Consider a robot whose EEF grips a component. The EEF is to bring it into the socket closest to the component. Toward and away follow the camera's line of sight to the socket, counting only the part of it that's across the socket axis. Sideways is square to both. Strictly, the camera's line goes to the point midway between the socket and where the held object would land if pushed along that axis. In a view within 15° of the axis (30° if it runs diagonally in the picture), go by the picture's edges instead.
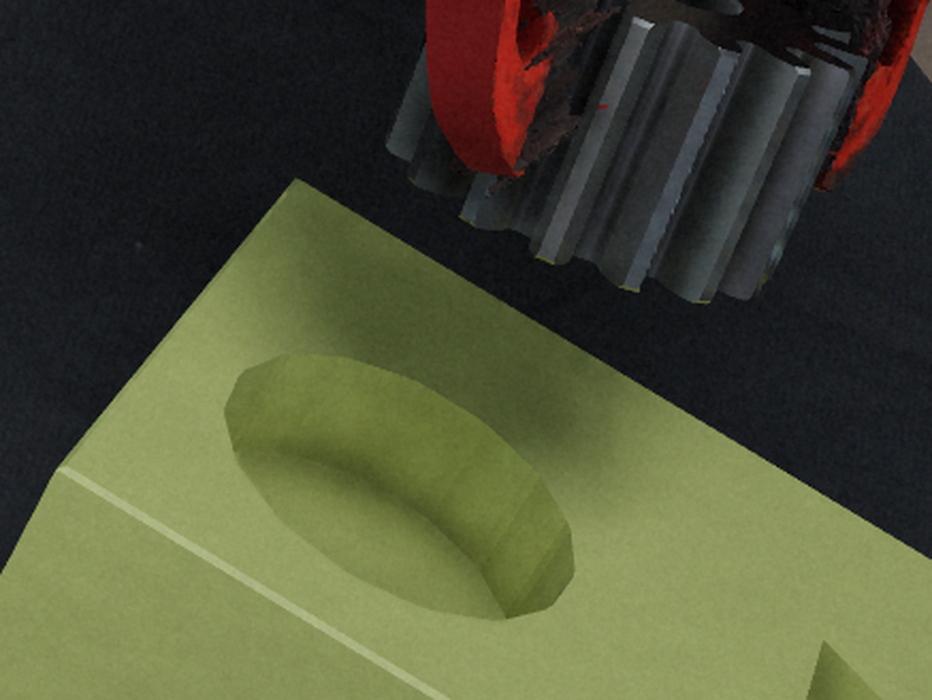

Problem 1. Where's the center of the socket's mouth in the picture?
(402,481)

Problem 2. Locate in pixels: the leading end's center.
(576,207)

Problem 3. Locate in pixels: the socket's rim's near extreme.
(346,572)

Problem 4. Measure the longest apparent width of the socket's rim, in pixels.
390 px

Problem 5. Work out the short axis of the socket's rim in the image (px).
199 px

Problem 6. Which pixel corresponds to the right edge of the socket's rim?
(570,584)

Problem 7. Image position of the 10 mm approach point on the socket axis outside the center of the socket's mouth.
(444,414)

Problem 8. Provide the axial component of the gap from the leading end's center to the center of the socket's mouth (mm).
39.1 mm

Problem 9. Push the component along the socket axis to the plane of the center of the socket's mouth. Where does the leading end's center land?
(405,485)

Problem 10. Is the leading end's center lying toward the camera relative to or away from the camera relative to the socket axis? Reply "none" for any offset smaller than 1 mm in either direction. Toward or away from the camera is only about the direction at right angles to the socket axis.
none

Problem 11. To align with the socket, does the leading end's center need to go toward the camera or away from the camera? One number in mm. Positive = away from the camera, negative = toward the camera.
+0.3

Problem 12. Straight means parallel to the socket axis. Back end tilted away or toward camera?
away

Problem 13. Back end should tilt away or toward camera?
toward

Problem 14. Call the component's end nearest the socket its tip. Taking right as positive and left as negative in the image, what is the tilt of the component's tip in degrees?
9°

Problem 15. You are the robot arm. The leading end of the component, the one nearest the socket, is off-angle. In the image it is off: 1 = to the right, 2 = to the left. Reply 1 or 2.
1
